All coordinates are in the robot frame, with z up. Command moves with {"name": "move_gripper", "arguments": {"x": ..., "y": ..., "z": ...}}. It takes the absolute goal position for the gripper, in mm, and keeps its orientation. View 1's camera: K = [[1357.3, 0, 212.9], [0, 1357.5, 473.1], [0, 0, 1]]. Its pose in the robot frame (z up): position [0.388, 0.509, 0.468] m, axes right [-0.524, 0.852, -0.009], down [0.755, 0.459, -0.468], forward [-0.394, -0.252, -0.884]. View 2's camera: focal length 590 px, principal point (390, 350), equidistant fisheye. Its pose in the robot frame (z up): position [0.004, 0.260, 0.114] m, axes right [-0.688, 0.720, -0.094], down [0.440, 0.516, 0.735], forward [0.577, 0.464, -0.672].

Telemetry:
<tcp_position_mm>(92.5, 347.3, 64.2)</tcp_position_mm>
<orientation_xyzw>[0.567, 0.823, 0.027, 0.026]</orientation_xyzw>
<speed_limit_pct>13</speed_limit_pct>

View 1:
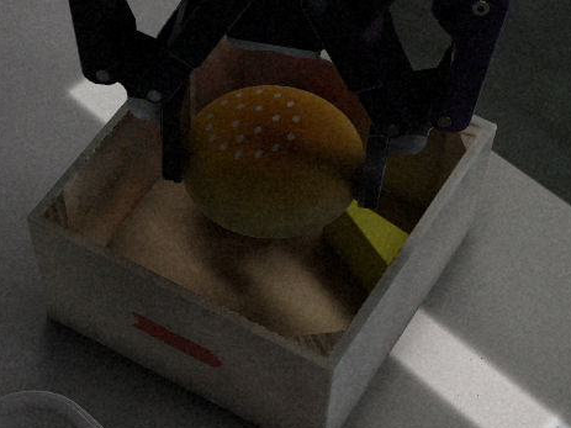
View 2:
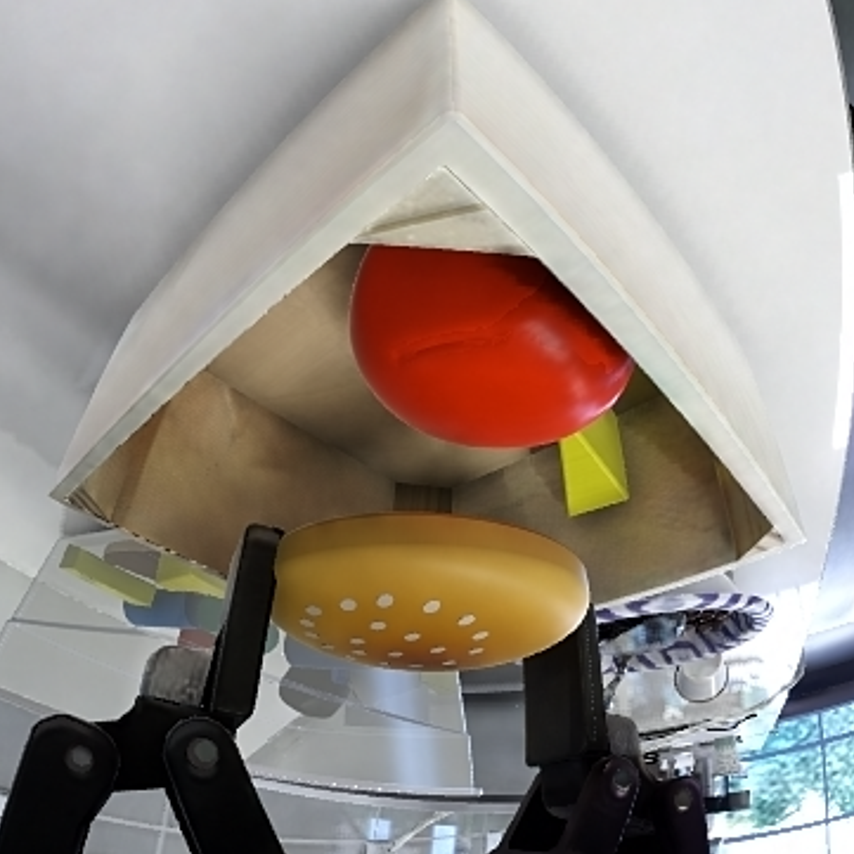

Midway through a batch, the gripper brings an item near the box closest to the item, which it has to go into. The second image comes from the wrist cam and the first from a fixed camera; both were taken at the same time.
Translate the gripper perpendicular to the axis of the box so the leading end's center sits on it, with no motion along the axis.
{"name": "move_gripper", "arguments": {"x": 89.6, "y": 343.0, "z": 64.2}}
